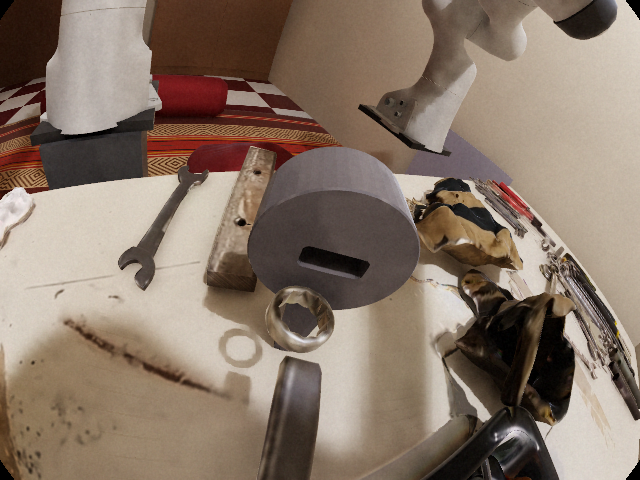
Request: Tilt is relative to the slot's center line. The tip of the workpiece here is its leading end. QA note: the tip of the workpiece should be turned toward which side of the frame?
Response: Left
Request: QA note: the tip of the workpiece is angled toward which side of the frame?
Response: Right
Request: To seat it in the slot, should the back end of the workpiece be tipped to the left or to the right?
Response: right
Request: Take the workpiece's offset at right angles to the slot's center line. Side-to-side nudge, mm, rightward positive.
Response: 9.4 mm
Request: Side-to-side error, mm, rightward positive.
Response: -9.4 mm
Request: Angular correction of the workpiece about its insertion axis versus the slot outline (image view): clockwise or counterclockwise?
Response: counterclockwise
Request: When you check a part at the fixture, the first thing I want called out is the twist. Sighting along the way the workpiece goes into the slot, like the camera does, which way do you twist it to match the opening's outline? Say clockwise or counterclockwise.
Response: counterclockwise
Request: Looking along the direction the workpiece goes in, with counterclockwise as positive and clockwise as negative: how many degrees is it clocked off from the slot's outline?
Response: -5°
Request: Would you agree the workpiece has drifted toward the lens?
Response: No
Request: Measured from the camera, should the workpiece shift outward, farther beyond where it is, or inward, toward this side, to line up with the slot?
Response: Inward
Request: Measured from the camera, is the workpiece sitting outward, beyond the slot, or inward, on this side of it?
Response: Outward
